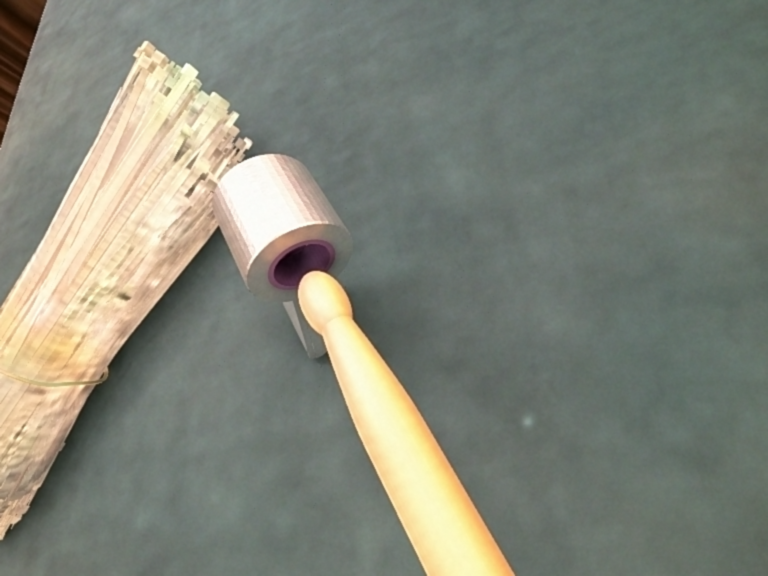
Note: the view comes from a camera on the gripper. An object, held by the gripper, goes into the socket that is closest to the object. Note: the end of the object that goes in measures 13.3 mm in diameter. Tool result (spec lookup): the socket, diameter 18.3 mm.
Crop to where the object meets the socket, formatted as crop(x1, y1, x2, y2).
crop(210, 170, 420, 380)
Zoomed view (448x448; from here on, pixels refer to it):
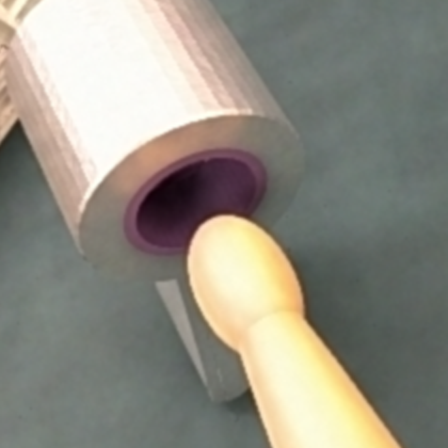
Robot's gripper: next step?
Tilt the object's tail end 2 degrees further from the camera, pivoting on its leading end. Then slide it straight in.
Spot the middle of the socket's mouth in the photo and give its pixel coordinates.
(197, 204)
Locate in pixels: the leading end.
(213, 225)
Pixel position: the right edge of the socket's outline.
(254, 174)
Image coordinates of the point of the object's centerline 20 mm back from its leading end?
(272, 335)
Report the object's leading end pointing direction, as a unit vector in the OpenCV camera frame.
[-0.47, -0.73, 0.50]
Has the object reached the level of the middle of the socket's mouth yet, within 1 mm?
no
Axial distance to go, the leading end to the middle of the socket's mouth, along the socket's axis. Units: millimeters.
4.3 mm
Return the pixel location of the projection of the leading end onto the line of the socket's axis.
(209, 226)
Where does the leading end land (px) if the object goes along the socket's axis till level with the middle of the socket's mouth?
(201, 204)
